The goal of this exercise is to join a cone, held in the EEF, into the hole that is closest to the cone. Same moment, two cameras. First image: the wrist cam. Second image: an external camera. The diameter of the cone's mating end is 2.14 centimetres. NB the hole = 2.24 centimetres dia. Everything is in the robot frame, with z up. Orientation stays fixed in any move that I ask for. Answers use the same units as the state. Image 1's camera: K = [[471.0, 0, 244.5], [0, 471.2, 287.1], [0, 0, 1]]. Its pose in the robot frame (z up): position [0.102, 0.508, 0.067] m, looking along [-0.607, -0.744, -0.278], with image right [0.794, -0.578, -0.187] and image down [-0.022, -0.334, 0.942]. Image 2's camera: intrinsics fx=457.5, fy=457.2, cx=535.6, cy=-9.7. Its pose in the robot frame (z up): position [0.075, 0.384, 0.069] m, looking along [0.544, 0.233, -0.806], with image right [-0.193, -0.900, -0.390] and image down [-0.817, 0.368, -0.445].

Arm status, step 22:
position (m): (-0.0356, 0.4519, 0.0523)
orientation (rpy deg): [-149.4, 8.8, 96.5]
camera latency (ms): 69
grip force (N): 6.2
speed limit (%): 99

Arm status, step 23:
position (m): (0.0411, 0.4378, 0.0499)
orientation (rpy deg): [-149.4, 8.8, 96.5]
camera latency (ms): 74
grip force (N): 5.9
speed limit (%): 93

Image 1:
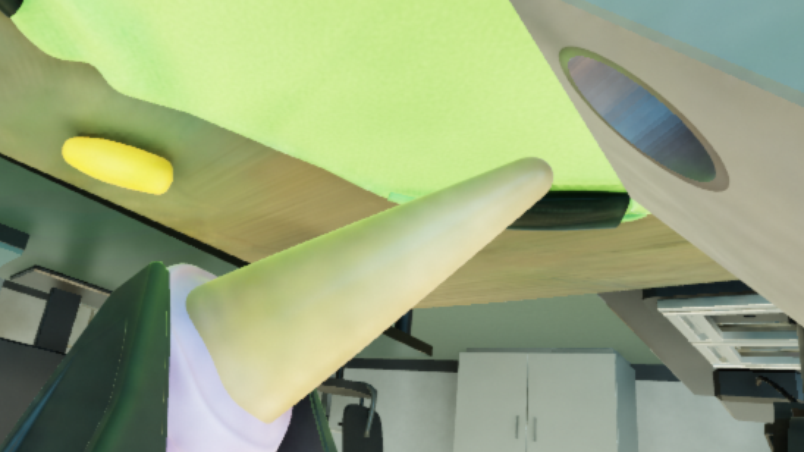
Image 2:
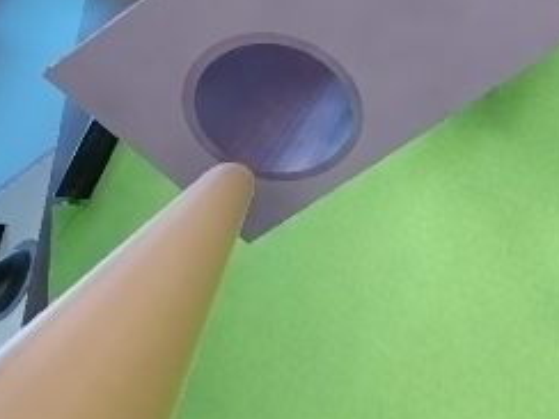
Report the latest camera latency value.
74 ms
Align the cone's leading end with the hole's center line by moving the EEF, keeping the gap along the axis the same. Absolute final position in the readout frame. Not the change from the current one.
(0.0423, 0.4365, 0.0512)
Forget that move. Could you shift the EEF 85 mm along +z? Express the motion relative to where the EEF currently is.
(0.0000, 0.0000, 0.0850)
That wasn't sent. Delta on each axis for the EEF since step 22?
(0.0767, -0.0141, -0.0024)
